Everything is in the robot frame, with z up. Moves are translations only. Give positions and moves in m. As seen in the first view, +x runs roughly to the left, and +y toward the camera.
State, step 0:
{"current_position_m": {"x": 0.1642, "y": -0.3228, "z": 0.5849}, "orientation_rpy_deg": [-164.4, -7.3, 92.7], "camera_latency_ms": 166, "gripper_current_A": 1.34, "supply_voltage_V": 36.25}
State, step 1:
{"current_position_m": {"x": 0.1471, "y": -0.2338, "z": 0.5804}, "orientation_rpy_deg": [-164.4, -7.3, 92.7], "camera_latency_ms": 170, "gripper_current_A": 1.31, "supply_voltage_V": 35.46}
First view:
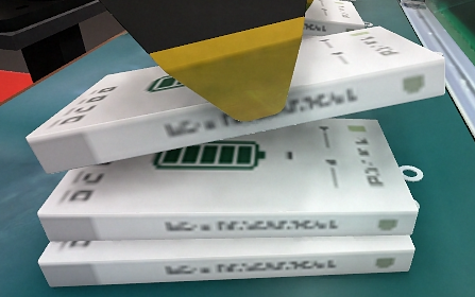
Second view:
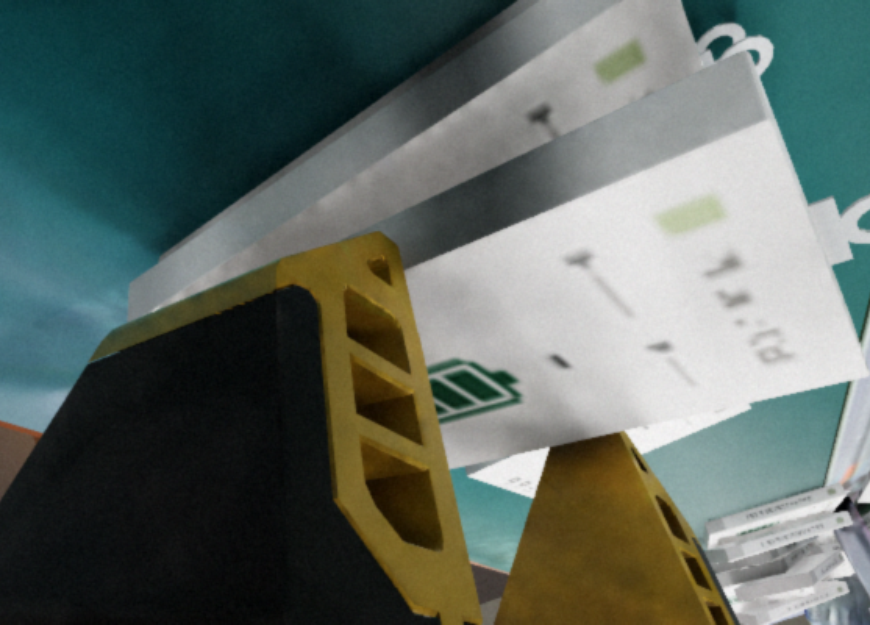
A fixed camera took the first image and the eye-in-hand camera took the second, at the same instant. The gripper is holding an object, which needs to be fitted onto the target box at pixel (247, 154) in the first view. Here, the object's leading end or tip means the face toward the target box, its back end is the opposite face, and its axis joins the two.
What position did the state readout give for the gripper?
{"x": 0.1471, "y": -0.2338, "z": 0.5804}
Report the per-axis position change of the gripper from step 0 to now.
{"x": -0.0171, "y": 0.0890, "z": -0.0045}
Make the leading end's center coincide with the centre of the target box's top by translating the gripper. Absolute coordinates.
{"x": 0.1504, "y": -0.2279, "z": 0.5572}
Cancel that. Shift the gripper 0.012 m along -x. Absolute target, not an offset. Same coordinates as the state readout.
{"x": 0.1351, "y": -0.2338, "z": 0.5804}
